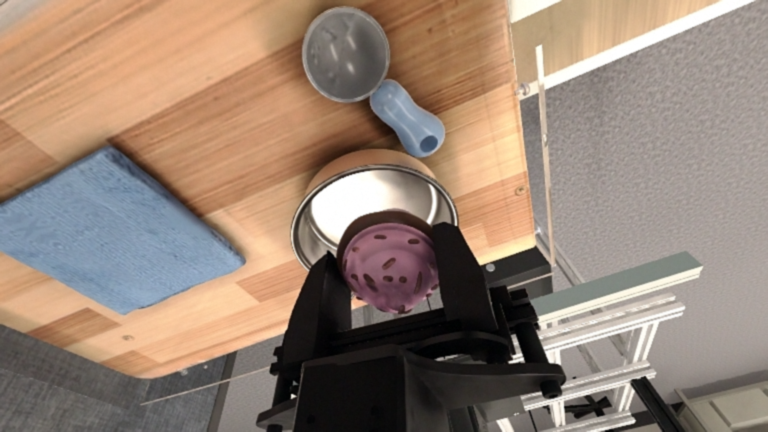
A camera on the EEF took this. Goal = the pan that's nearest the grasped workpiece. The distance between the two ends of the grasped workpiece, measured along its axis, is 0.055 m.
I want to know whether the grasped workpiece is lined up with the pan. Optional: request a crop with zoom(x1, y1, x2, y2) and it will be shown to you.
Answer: zoom(230, 0, 580, 350)
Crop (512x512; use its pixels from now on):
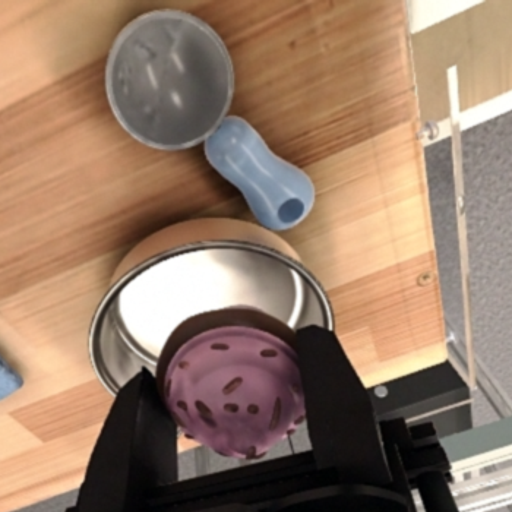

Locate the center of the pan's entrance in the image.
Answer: (216, 347)

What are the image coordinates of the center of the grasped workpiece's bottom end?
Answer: (241, 340)

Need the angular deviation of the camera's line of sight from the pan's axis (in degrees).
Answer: 44

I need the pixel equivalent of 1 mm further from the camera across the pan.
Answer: 1.8

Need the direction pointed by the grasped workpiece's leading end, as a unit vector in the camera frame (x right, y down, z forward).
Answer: [0.09, -0.45, 0.89]

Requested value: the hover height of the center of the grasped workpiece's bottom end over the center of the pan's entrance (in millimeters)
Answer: 10.0

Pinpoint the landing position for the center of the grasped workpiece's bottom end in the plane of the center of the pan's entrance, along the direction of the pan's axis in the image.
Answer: (237, 322)

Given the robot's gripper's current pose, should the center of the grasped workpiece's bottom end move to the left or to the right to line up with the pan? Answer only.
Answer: Left

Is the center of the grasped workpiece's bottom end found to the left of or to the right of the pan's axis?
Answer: Right

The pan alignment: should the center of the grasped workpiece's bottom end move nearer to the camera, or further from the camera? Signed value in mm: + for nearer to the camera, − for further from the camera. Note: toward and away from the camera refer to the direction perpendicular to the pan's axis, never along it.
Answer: -11.6

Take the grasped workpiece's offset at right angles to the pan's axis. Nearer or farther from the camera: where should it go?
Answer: farther

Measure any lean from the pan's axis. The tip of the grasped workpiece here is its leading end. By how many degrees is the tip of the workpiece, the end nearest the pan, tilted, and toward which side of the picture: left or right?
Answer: 9° to the right

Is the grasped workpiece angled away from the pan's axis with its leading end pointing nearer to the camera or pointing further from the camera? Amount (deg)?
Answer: 14 degrees further

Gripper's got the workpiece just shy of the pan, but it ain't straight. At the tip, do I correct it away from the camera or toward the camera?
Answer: Toward
